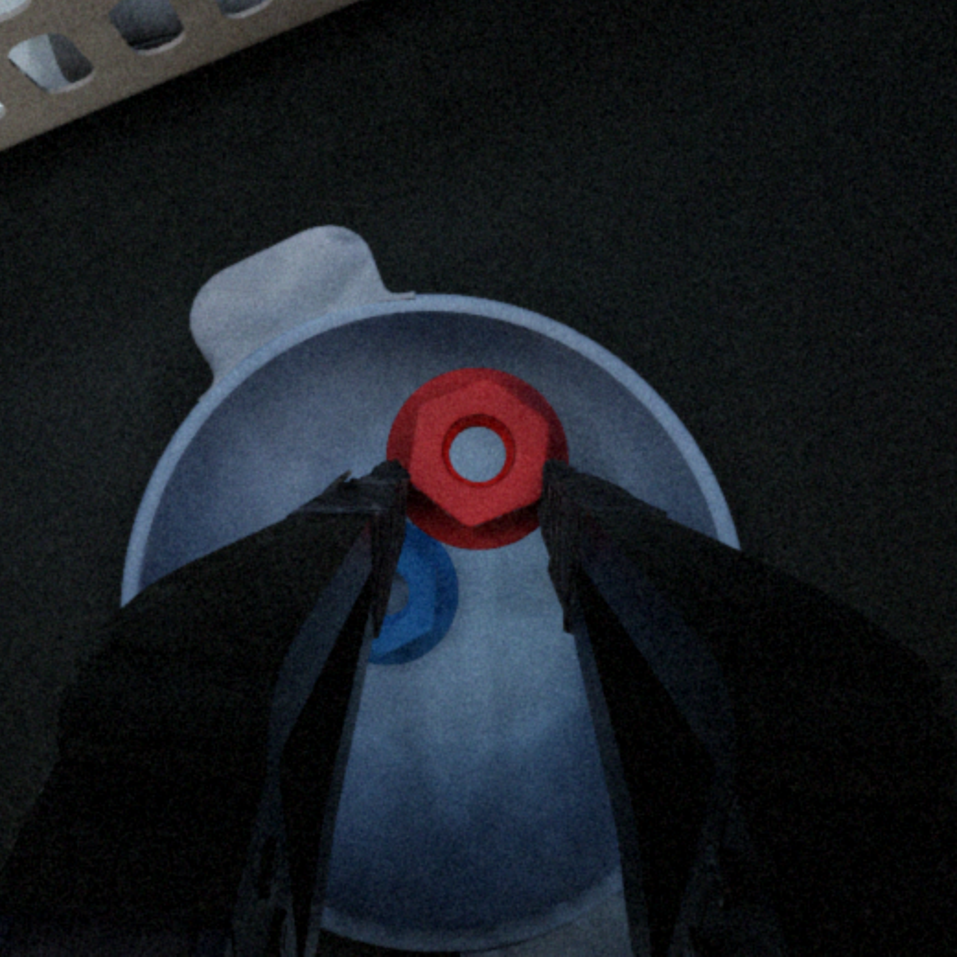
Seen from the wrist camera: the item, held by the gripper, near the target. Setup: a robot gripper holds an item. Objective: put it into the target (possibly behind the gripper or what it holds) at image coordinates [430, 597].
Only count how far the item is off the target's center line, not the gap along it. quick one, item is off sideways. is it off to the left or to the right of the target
to the right
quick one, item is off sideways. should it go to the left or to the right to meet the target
to the left
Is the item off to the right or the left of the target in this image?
The right
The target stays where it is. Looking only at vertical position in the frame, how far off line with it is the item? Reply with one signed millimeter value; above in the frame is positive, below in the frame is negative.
+26.5 mm
